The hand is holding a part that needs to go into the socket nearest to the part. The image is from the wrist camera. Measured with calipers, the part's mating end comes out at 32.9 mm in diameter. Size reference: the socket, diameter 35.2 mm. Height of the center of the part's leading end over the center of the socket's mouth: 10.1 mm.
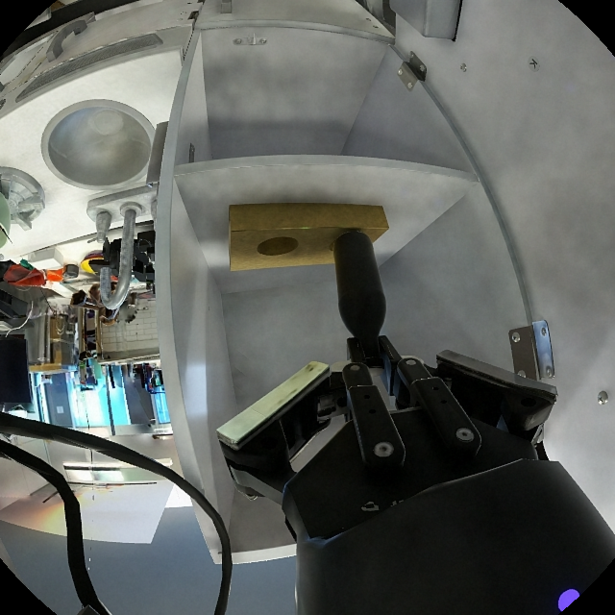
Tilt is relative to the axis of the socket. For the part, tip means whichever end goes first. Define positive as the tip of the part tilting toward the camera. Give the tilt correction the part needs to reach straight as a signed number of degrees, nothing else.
27
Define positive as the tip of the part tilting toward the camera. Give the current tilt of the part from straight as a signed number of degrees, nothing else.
-27
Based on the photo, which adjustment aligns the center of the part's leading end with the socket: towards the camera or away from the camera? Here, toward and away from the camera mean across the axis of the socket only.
away
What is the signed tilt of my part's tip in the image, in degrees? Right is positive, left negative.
2°
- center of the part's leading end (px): (352, 245)
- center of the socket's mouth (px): (347, 244)
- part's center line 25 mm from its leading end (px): (356, 267)
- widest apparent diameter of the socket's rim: 39 px
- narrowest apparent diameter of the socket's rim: 15 px
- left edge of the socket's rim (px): (328, 248)
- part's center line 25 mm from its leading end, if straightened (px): (359, 274)
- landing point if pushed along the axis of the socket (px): (349, 234)
